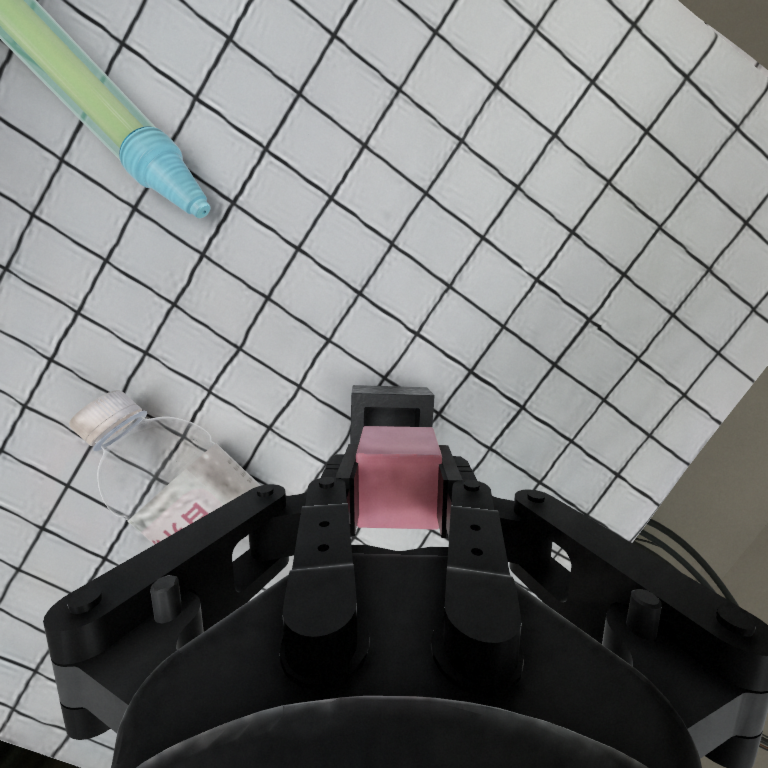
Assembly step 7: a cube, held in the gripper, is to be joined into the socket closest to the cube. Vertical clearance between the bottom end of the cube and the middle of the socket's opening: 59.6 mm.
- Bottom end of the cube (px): [397, 457]
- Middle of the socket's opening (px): [391, 433]
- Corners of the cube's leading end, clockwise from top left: [363, 425], [433, 426], [431, 489], [363, 487]
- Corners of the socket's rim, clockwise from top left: [364, 406], [420, 408], [417, 460], [362, 459]
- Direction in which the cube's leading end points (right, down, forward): [0.03, -0.21, 0.98]
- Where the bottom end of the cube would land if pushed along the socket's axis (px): [388, 422]
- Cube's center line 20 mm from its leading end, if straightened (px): [402, 476]

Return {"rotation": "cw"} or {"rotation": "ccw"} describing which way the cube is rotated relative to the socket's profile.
{"rotation": "ccw"}

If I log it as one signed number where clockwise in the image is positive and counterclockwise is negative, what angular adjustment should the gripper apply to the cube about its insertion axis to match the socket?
2.1°

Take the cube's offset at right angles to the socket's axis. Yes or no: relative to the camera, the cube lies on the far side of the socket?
No

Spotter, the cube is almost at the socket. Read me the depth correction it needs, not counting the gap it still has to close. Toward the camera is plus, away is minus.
-8.0 mm

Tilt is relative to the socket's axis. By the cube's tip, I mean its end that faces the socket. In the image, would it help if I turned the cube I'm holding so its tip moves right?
No
